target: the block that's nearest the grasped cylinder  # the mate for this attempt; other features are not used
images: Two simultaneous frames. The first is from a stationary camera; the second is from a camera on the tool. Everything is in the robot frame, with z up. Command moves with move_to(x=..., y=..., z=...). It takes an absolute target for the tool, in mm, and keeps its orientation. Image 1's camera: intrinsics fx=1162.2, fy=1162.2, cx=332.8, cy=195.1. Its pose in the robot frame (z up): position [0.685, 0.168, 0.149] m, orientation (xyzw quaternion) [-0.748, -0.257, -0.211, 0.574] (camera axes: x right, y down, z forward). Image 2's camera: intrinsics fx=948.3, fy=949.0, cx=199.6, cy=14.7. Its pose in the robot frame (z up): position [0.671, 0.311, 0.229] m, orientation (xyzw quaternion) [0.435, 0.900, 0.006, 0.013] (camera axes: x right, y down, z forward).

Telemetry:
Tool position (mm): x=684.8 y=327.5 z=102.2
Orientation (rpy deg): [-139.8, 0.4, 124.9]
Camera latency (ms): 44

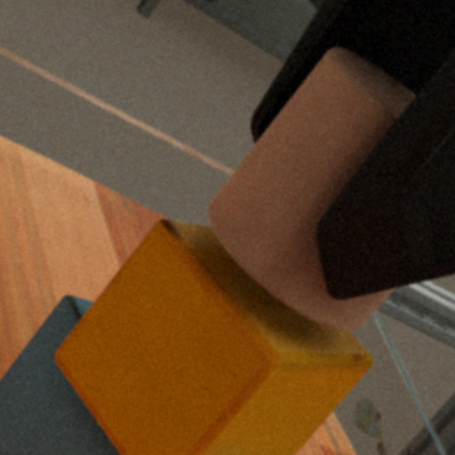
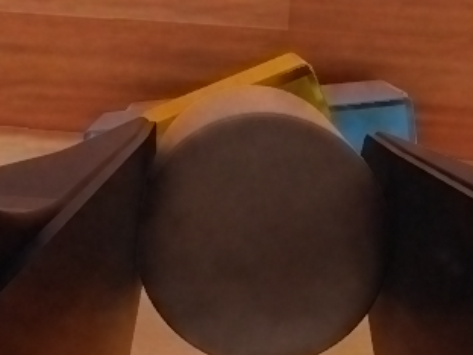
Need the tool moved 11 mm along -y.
move_to(x=684.8, y=316.5, z=102.2)
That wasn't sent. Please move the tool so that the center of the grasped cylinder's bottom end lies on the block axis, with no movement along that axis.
move_to(x=685.7, y=329.1, z=102.2)
